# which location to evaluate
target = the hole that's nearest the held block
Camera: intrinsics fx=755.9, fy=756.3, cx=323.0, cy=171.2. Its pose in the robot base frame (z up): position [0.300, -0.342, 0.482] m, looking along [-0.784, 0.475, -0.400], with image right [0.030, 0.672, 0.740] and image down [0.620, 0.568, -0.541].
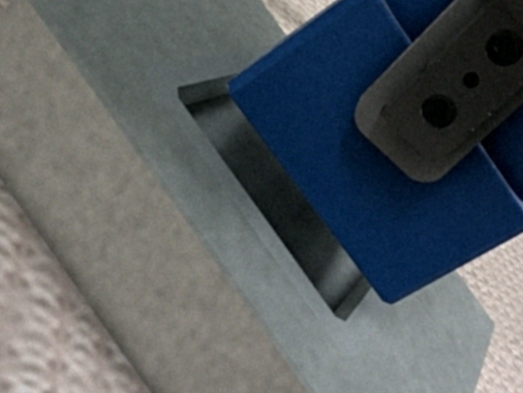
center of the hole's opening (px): (306, 175)
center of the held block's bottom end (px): (329, 159)
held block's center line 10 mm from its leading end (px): (361, 138)
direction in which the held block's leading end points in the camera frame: [-0.80, 0.51, 0.32]
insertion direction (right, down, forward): [-0.74, 0.54, 0.40]
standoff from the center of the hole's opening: 7.3 mm
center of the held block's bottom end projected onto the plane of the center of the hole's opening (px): (307, 175)
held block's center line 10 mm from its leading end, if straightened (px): (359, 137)

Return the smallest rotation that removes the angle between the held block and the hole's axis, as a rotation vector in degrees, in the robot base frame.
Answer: [5, 2, 0]

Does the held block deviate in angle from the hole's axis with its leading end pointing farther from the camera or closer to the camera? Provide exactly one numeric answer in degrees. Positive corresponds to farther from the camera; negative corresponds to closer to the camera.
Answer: -5

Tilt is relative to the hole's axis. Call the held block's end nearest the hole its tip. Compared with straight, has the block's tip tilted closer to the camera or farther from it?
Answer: Closer to the camera.

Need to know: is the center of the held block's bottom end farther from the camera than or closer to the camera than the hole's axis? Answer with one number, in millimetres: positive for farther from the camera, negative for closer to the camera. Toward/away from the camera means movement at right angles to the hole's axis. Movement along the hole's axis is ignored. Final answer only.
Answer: +0.5

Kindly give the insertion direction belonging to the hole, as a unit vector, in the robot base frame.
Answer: [0.00, 0.00, -1.00]

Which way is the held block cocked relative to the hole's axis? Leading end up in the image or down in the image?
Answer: up

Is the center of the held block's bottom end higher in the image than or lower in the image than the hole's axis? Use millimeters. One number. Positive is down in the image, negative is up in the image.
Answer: +0.2

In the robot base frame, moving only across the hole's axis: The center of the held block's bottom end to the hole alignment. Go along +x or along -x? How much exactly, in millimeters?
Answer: +x, 0.3 mm

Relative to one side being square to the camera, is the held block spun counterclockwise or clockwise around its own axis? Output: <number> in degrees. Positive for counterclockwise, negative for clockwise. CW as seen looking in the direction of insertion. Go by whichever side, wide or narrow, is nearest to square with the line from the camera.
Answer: +10

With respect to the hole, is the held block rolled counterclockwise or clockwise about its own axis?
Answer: counterclockwise

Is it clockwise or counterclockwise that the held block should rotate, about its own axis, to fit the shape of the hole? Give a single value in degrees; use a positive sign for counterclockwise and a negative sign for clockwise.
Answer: -11
